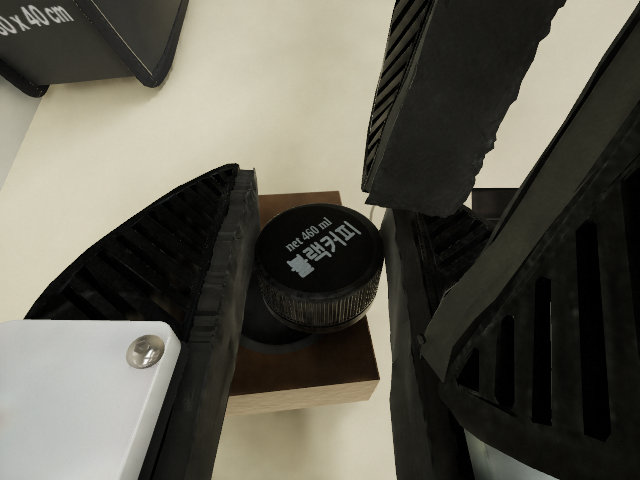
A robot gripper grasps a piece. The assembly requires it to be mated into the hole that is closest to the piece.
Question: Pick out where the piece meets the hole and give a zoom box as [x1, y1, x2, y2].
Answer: [200, 120, 490, 410]
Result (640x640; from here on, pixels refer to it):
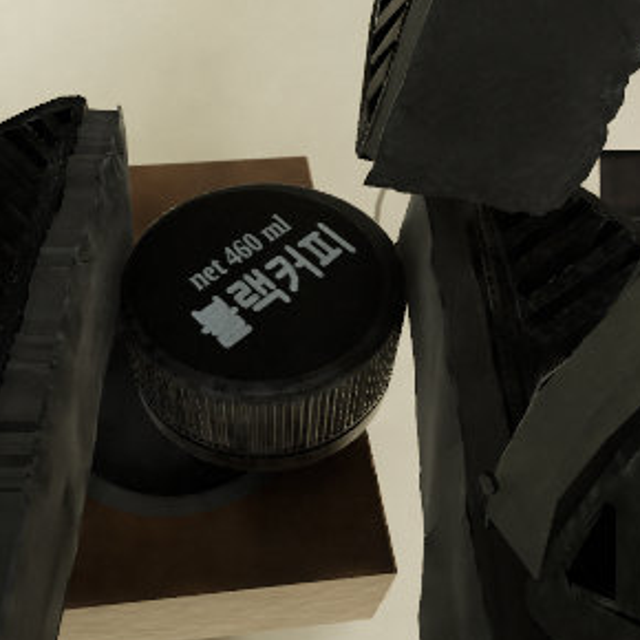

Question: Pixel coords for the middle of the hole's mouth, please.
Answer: [180, 375]

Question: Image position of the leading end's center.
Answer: [264, 356]

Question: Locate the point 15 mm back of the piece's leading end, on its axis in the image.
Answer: [264, 293]

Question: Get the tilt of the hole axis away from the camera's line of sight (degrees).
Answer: 30.4°

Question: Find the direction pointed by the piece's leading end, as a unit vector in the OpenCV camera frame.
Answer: [-0.01, 0.68, 0.73]

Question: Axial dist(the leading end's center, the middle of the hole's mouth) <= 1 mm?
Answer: No

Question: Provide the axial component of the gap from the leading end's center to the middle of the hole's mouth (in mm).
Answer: 7.2 mm

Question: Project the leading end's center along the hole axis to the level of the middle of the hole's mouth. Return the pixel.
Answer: [262, 379]

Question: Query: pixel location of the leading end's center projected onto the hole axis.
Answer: [177, 351]

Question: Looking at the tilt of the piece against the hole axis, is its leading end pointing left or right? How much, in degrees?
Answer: Right, 1.3°

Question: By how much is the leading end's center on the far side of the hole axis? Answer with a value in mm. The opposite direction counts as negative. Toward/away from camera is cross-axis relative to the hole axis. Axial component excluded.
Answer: -1.3

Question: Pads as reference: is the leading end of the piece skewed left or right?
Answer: Right

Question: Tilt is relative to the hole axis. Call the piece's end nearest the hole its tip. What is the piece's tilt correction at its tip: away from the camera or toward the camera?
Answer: The tip needs 4.3° away from the camera.

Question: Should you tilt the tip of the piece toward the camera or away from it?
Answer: away
